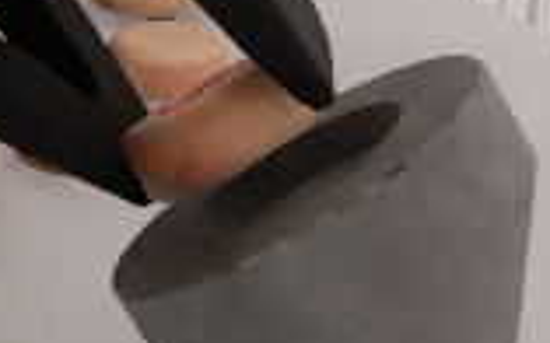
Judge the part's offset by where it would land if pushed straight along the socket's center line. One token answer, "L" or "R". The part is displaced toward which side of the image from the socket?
L

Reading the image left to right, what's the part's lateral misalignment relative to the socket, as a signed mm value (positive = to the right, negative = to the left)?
-4.5 mm

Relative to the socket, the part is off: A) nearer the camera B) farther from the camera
B

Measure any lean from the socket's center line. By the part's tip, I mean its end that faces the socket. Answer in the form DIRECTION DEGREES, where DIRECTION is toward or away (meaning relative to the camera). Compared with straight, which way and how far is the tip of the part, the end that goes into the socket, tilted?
toward 5.9

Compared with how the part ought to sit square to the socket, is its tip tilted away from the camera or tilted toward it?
Toward it

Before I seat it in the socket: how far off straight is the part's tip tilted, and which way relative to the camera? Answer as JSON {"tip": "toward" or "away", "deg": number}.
{"tip": "toward", "deg": 5.9}
